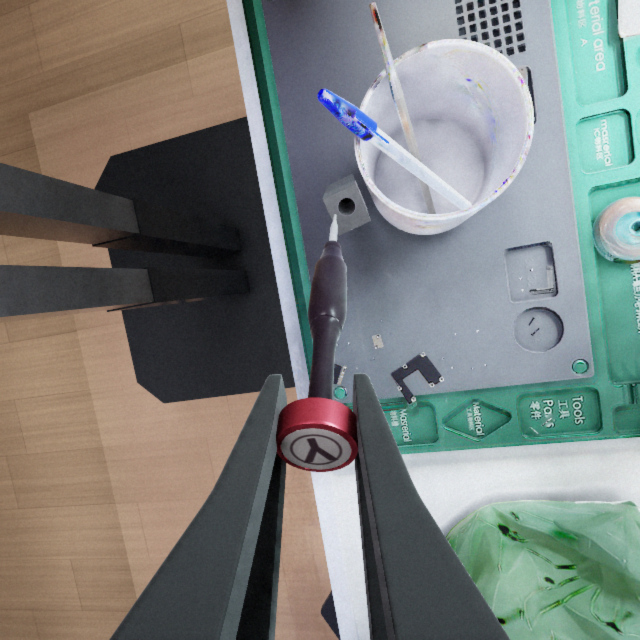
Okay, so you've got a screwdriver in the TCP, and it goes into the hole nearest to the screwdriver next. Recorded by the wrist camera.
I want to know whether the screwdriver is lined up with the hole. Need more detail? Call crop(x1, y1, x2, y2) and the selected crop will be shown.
crop(280, 150, 380, 250)
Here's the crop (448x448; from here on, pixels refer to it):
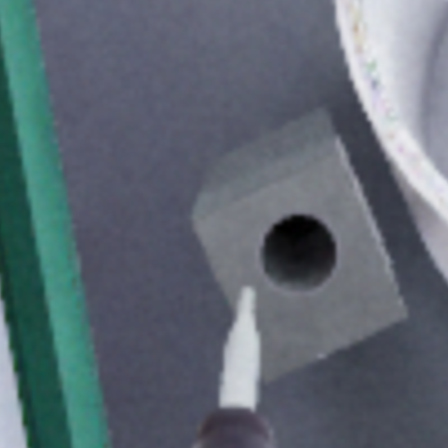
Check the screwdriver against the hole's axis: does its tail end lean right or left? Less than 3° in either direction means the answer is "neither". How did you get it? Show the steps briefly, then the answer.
Leading end at (247, 288)
30 mm back along its center line: (237, 414)
If it were straight, that would be at (243, 346)
The difference has a component of 4.7 px left
At about 10.66 px/mm, that's 4.7 / 10.66 = 0.4 mm
Its tail end leans asin(0.4 / 30) = 1° that way, so its leading end points right
Answer: neither
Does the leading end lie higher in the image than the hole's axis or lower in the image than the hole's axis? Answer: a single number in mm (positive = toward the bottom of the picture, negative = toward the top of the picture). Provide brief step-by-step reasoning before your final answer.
Leading end at (247, 288), hole at (298, 254)
Gap along the axis ≈ 7.0 mm
Pushed straight in, it lands at (248, 277)
Its miss has a component of 23.6 px toward the bottom of the picture
Scale that way ≈ 9.18 px/mm
Offset = 23.6 / 9.18 = 2.6 mm
Answer: 2.6
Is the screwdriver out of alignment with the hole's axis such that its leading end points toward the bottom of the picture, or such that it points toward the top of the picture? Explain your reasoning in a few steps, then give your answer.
Leading end at (247, 288)
30 mm back along its center line: (237, 414)
If it were straight, that would be at (243, 346)
The difference has a component of 69.3 px toward the bottom of the picture
At about 10.64 px/mm, that's 69.3 / 10.64 = 6.5 mm
Its tail end leans asin(6.5 / 30) = 13° that way, so its leading end points toward the top of the picture
Answer: Up
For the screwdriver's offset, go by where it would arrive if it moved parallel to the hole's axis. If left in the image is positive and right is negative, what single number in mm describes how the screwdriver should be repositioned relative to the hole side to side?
-5.6 mm
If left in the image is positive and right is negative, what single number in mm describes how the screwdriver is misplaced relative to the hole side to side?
+5.6 mm
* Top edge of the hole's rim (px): (300, 214)
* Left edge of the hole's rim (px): (260, 254)
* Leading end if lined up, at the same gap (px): (299, 264)
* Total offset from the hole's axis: 6.2 mm
